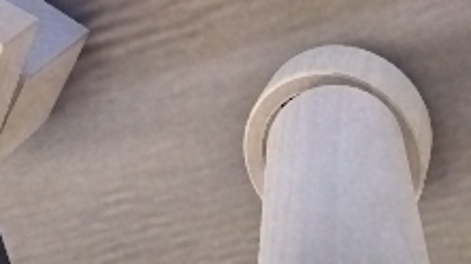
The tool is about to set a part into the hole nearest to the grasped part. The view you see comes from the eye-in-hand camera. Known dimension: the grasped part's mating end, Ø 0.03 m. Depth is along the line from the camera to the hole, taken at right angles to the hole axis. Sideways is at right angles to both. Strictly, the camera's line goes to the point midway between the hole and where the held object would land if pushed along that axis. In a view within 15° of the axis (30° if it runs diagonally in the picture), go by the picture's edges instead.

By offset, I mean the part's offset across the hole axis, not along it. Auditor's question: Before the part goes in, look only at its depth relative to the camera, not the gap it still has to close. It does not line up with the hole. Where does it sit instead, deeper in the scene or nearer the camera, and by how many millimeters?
Nearer the camera, 6.2 mm

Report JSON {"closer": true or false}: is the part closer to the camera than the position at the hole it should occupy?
{"closer": true}

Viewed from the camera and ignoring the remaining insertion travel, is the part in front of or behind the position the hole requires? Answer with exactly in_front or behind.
in_front

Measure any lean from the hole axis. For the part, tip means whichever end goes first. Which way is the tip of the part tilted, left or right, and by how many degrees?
Left, 13.5 degrees

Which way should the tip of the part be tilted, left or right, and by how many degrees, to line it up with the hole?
Right, 13.5 degrees
